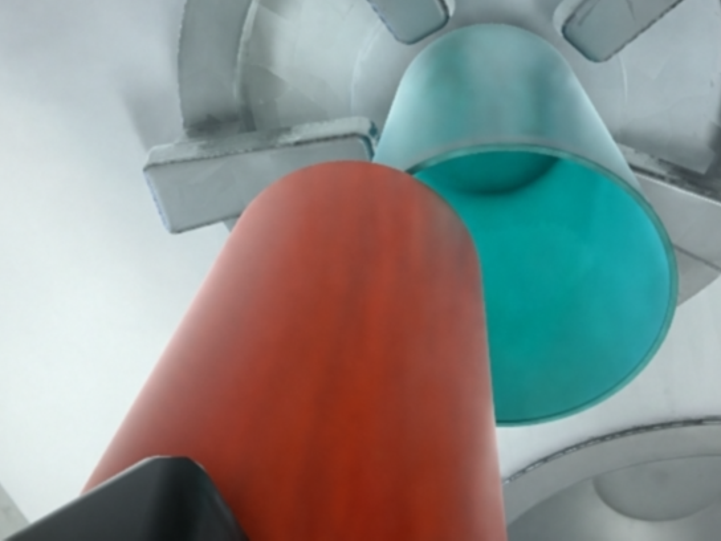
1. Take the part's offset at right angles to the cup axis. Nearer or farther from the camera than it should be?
nearer

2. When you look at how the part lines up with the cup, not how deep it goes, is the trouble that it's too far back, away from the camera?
No

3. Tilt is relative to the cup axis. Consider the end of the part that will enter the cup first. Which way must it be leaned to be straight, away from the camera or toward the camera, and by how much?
Toward the camera, 8°

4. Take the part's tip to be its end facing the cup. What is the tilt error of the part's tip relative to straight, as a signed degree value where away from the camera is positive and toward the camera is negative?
+8°

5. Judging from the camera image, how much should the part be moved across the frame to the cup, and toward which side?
20.5 mm toward the right
